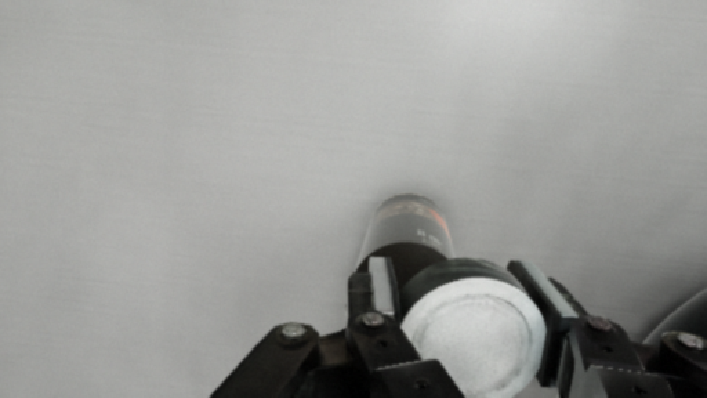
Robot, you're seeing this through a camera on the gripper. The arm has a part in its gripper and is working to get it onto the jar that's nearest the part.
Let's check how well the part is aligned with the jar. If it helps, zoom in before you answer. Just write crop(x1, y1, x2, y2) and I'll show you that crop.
crop(260, 38, 620, 398)
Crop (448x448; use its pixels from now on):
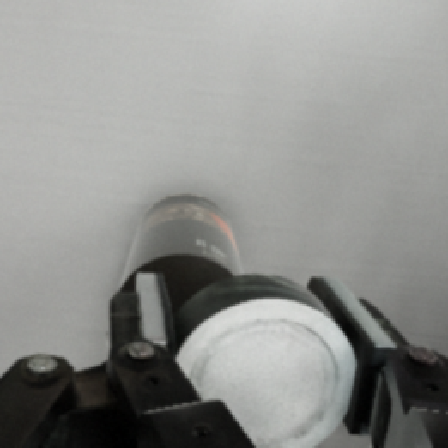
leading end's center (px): [248, 353]
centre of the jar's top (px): [182, 322]
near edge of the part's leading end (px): [245, 274]
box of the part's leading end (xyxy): [161, 274, 335, 427]
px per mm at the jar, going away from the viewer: 3.3
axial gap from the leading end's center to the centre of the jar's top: 33.2 mm
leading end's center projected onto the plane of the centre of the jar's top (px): [238, 302]
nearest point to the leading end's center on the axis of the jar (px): [181, 377]
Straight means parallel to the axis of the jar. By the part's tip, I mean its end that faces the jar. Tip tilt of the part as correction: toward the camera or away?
As correction, the tip should be tilted 7.6° away from the camera.
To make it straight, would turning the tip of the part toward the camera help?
No
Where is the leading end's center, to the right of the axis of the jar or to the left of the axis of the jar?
right
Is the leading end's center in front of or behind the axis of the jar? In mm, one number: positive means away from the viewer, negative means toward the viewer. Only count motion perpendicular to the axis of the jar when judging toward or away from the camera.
-4.9
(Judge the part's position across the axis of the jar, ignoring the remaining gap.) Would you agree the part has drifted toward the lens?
Yes
